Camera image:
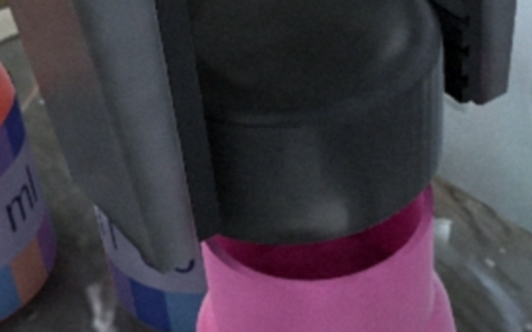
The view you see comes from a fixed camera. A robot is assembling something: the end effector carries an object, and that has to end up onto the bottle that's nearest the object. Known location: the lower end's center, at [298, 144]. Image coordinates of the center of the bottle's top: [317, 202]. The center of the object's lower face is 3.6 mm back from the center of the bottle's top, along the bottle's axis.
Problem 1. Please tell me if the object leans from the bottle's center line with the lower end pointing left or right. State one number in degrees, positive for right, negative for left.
0.6
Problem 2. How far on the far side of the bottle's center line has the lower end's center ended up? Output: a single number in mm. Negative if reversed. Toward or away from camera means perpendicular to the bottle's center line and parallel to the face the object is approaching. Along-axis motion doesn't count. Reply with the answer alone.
7
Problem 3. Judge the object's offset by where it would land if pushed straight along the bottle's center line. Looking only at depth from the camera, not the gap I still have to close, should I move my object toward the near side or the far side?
Toward the near side.
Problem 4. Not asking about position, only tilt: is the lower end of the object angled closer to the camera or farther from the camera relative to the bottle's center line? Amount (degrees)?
closer, 0.9°
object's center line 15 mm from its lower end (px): [288, 43]
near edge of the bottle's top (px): [324, 289]
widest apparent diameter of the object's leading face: 297 px
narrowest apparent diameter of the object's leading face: 185 px
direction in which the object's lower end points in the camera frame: [-0.04, 0.78, 0.62]
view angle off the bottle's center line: 47.2°
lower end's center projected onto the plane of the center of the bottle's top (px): [300, 166]
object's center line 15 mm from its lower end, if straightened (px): [289, 44]
